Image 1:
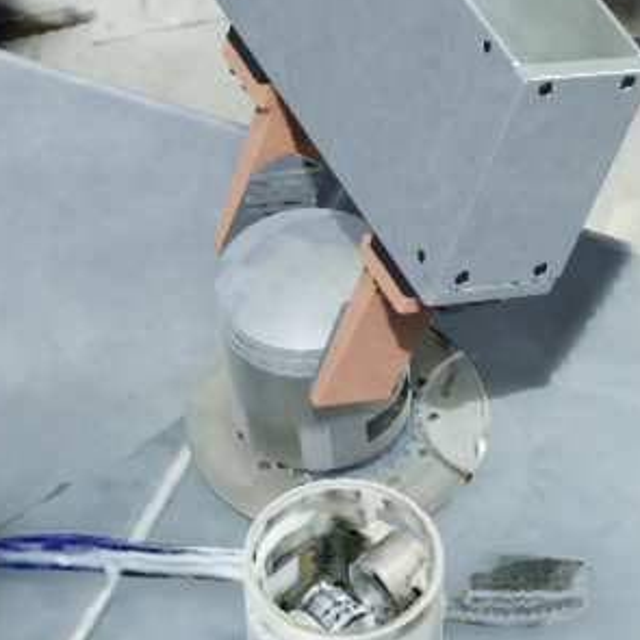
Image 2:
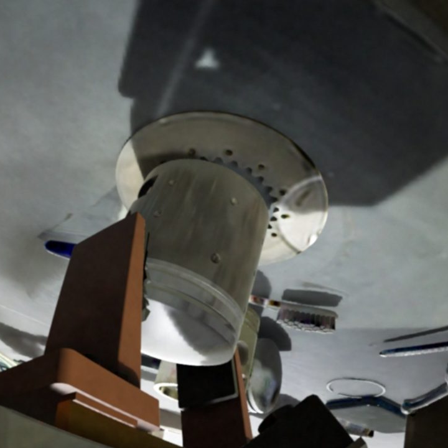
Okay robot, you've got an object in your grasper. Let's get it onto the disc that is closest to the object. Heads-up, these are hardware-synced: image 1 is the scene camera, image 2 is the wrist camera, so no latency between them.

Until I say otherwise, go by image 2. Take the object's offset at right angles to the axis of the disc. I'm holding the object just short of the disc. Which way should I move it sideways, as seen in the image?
Right.
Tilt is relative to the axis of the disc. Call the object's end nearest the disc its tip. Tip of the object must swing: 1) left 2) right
1
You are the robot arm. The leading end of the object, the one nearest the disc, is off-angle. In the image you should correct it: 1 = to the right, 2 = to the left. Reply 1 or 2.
2
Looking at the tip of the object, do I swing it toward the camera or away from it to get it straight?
Away
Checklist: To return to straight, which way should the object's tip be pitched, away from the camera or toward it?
The tip should be pitched 1.6° away from the camera.
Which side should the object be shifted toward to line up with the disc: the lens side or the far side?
the far side
